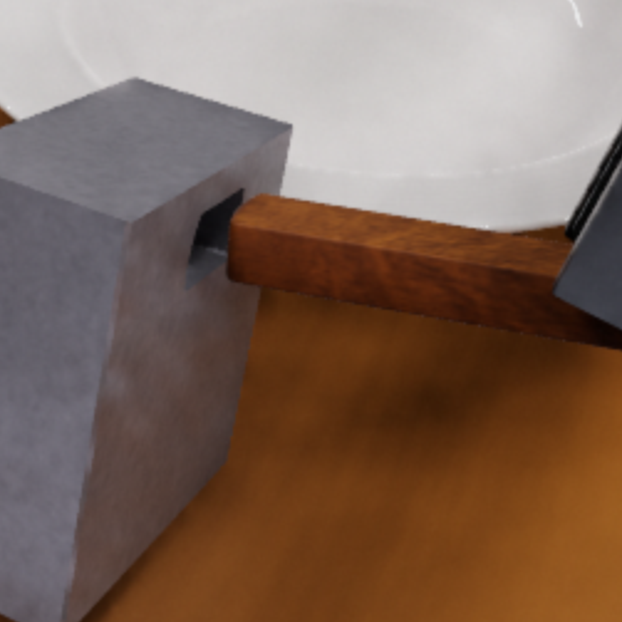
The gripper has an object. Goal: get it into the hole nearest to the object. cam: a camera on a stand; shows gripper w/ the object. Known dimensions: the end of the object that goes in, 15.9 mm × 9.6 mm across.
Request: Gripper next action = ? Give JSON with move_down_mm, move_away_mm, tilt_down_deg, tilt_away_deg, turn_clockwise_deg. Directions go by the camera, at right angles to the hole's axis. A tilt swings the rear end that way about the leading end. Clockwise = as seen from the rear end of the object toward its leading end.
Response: {"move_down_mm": 1.6, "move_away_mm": 1.1, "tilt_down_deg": 9, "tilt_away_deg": -4, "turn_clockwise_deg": 2}

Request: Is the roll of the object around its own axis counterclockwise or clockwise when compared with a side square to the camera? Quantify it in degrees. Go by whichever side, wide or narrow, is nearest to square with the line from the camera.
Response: counterclockwise, 23°
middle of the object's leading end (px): (234, 234)
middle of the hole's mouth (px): (214, 238)
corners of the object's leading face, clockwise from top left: (250, 190), (246, 245), (218, 281), (222, 223)
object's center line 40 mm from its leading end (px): (495, 279)
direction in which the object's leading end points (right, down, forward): [-0.95, -0.13, 0.29]
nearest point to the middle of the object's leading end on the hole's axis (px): (233, 244)
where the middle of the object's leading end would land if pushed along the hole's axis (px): (215, 228)
